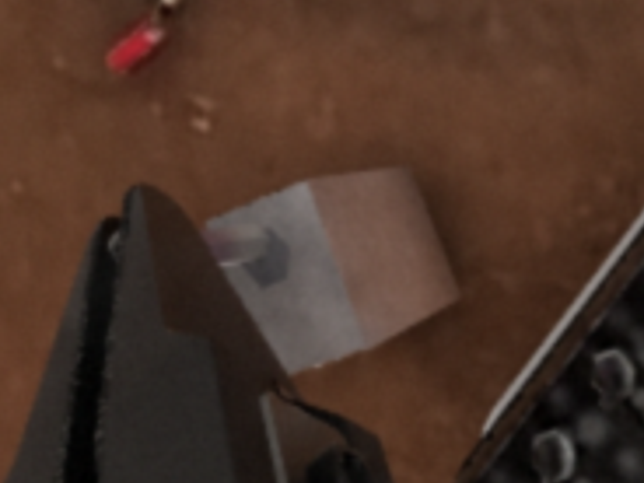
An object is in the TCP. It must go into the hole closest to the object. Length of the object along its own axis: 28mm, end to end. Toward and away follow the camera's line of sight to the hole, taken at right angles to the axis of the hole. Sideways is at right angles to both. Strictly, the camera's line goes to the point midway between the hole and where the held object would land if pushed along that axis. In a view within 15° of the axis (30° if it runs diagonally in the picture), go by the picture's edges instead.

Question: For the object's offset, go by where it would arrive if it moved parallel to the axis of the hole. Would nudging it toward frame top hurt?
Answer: Yes

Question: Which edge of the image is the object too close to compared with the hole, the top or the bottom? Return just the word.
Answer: top

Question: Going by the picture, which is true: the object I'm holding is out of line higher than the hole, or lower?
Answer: higher
